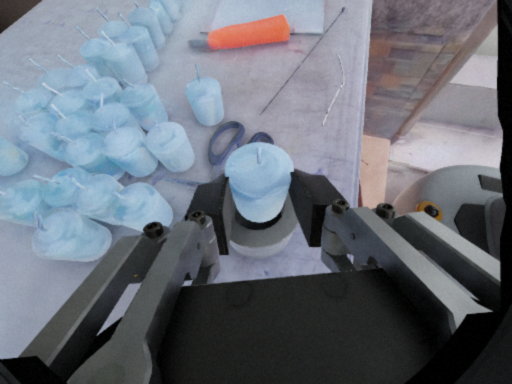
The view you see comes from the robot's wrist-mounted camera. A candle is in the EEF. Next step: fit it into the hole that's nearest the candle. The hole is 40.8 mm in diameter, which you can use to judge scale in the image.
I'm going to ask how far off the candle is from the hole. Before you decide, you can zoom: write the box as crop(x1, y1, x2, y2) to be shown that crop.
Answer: crop(200, 110, 320, 230)
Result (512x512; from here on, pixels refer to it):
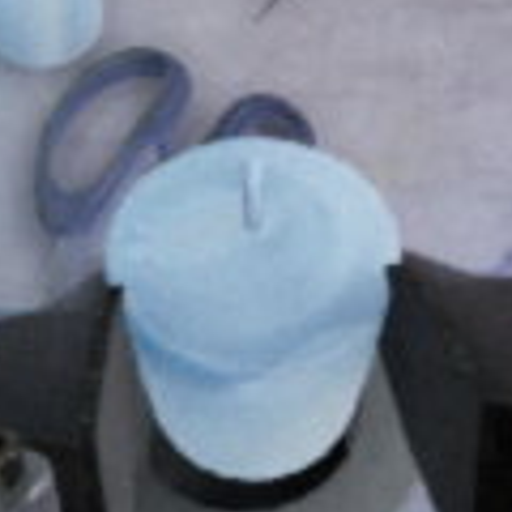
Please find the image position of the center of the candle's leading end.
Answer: (253, 390)
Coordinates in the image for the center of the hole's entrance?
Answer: (243, 394)
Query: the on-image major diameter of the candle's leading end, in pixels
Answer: 199 px
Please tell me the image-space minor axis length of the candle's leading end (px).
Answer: 176 px
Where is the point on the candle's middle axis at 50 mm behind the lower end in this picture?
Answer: (251, 196)
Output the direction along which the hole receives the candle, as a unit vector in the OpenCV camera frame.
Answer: [0.03, 0.42, 0.91]
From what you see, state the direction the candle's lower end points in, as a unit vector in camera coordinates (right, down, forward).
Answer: [0.02, 0.50, 0.87]
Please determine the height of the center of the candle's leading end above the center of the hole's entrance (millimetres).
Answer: 3.6 mm
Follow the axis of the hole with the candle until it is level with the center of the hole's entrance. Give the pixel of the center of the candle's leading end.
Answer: (254, 398)
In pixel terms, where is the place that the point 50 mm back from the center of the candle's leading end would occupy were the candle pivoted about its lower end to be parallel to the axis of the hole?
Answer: (247, 228)
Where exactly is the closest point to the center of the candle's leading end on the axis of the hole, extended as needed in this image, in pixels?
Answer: (242, 386)
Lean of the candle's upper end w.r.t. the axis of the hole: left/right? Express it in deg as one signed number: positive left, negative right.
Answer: -1
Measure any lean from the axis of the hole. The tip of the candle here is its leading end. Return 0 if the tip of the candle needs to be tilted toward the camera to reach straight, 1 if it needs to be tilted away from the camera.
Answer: 1
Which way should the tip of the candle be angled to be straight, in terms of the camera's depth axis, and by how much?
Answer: Away from the camera, 5°
